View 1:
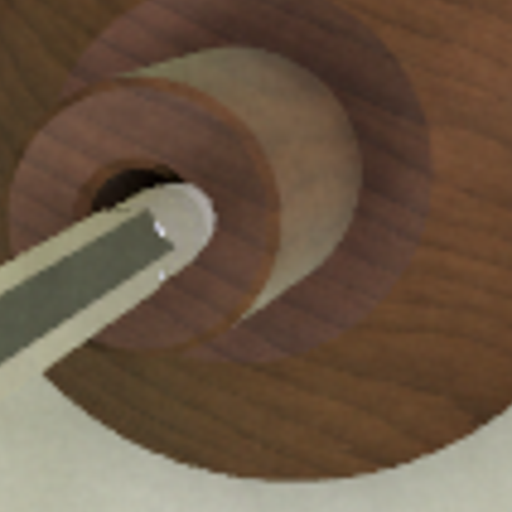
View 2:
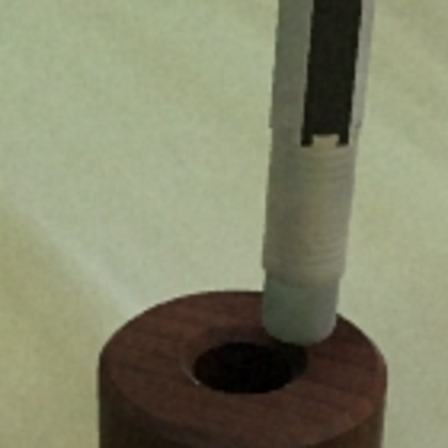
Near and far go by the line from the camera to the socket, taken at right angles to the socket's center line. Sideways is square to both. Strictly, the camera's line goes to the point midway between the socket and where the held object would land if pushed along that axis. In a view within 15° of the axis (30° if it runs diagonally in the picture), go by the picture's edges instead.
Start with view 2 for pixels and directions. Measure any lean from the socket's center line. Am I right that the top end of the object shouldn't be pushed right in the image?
Yes
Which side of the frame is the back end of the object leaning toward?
Right
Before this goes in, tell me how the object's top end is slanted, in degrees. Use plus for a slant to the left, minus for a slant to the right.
-2°
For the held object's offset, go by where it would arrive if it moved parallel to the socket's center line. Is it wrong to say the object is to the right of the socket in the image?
No
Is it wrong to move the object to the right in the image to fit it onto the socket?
Yes
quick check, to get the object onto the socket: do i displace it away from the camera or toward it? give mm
toward the camera, 1.1 mm
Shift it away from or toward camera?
Toward
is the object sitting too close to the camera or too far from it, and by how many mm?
too far from the camera, 1.1 mm
